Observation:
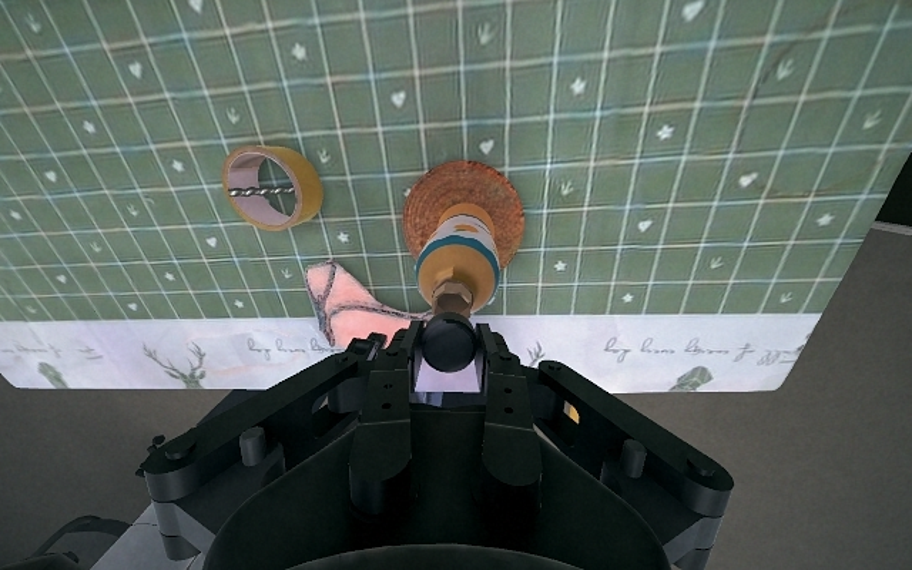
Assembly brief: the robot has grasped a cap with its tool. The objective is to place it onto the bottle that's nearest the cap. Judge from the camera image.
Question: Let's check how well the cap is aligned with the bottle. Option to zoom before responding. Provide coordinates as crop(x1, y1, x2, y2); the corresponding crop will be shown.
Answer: crop(390, 270, 540, 420)
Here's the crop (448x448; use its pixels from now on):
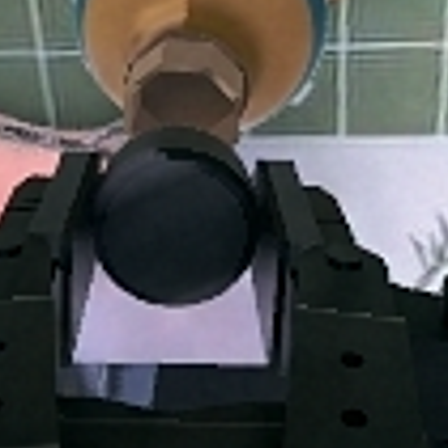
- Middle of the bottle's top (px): (181, 117)
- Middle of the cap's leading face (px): (175, 195)
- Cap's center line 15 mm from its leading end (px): (175, 227)
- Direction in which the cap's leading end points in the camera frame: [-0.02, -0.20, 0.98]
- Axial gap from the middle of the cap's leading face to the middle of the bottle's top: 8 mm
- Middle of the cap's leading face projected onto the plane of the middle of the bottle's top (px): (179, 171)

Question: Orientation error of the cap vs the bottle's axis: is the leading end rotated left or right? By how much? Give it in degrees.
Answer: Left, 3 degrees

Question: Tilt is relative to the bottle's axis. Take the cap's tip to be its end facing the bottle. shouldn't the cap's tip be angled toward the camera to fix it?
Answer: yes

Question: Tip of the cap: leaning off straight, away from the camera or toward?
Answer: Away

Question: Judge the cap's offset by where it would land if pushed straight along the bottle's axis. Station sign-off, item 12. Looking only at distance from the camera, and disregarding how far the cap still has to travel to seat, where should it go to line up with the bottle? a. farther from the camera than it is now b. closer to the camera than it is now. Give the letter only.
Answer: b
